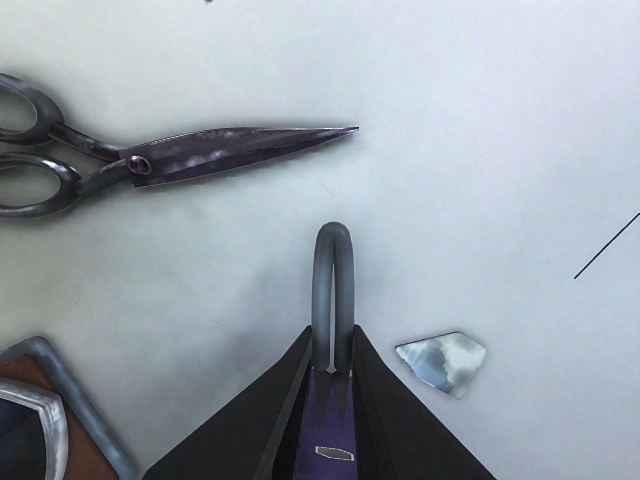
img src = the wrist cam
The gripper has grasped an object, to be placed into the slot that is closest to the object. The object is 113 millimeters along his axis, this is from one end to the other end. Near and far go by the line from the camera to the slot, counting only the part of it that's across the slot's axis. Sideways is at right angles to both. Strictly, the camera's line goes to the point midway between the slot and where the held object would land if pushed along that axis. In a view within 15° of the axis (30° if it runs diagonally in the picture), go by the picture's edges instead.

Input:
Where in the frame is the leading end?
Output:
[330, 432]
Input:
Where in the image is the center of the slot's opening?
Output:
[334, 453]
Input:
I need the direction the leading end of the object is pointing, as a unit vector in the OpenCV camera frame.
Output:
[0.00, 0.98, 0.21]
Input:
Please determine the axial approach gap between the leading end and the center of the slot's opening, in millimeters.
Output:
4.7
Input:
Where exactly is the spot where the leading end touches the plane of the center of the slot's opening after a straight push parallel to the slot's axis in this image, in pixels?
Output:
[328, 438]
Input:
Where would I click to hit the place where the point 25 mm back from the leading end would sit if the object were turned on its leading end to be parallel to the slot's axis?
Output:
[344, 394]
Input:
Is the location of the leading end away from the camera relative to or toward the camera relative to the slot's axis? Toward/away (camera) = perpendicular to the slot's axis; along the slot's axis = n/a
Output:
Away
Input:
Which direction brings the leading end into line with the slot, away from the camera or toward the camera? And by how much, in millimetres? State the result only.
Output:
4.6 mm toward
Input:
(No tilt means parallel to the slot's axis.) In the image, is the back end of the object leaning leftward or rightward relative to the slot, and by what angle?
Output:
Leftward, 14°
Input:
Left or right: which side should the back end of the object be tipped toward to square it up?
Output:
Right
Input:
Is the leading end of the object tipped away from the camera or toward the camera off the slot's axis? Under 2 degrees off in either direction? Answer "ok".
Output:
Away
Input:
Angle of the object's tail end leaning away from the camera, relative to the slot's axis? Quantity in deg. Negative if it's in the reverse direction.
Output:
-6
